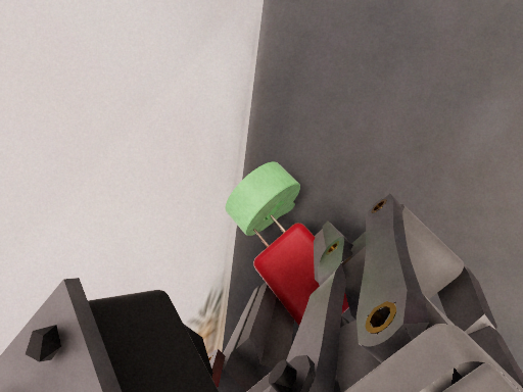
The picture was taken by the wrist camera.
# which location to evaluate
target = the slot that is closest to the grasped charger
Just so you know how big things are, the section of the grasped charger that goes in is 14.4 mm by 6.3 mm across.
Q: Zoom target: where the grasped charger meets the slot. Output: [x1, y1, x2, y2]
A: [210, 160, 350, 300]
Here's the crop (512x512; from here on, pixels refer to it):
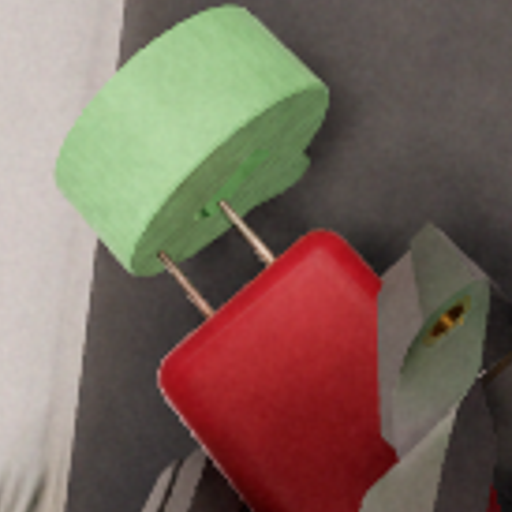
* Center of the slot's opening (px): (232,184)
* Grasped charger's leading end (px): (192,230)
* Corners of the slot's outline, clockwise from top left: (254,150), (271,150), (211,216), (192,219)
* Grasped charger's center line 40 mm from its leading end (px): (360,427)
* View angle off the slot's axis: 75°
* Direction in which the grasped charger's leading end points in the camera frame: [-0.62, -0.69, 0.38]
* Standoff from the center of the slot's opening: 1.8 mm
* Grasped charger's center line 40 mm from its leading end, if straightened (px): (367,422)
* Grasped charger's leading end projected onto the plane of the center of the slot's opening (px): (185,222)
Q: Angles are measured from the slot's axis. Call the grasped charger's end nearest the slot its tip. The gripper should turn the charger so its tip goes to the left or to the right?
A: So the tip goes to the left.
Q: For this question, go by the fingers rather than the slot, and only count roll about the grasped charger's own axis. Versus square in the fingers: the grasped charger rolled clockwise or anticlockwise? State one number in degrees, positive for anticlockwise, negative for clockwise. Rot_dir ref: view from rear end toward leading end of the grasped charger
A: -17
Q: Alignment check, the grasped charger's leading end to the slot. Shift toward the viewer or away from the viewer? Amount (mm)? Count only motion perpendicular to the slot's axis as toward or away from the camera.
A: Hard to tell from this view: somewhere between 6.0 mm toward and 5.0 mm away. A closer look or another angle would help.
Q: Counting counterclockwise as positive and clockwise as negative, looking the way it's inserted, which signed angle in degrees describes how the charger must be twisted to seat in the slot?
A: 23°
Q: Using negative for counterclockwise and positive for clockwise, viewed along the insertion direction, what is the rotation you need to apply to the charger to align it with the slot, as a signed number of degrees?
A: -23°
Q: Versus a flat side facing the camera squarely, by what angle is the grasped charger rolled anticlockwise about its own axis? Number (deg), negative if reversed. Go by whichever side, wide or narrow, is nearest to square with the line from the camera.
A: -1
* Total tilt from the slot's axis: 4°
